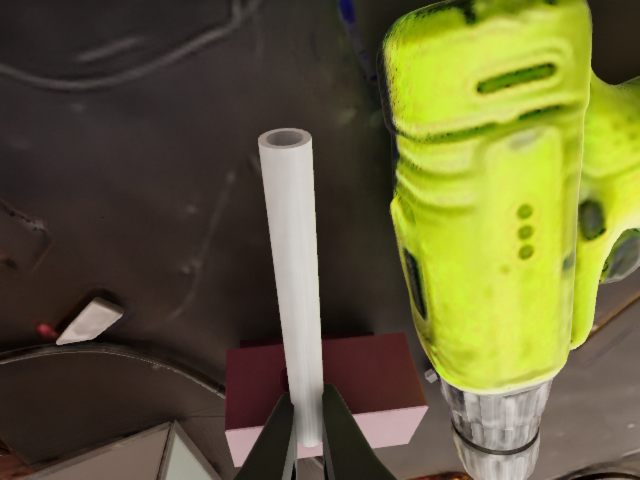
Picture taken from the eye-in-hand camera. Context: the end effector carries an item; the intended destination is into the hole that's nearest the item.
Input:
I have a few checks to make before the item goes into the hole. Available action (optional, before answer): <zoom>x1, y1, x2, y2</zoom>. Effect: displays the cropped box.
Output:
<zoom>190, 270, 400, 480</zoom>
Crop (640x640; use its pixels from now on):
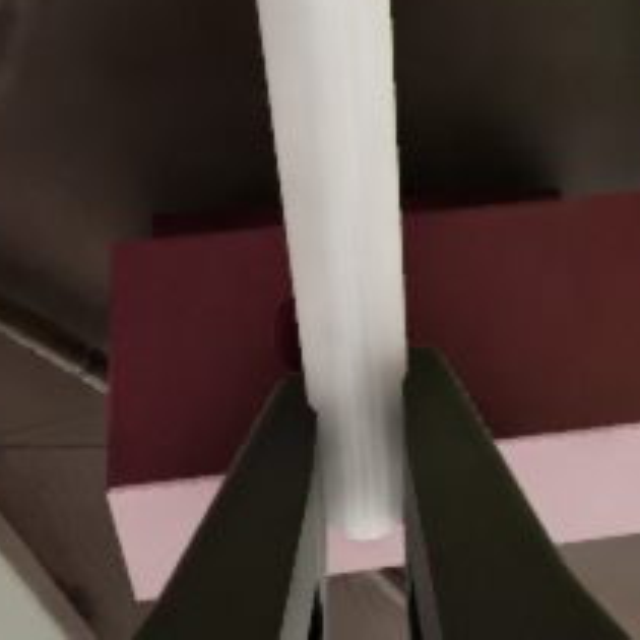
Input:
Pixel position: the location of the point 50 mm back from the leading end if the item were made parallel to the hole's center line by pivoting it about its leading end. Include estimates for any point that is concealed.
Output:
(400, 159)
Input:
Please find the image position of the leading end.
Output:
(366, 494)
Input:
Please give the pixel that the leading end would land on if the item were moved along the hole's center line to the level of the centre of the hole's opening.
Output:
(363, 520)
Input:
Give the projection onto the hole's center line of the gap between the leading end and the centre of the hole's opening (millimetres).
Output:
6.1 mm
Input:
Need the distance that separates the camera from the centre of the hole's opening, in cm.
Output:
13.0 cm
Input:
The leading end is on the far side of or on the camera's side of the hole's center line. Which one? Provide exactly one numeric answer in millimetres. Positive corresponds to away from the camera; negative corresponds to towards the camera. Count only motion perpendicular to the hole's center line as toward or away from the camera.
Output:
-17.2
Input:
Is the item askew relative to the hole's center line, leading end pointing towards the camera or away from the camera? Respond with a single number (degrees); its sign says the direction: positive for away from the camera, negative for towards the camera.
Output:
-9
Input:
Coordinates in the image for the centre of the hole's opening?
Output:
(317, 331)
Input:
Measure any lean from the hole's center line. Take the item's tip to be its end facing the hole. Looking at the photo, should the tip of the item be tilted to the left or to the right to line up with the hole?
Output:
To the left.
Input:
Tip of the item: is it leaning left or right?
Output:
Right.
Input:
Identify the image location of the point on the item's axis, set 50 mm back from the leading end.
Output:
(328, 50)
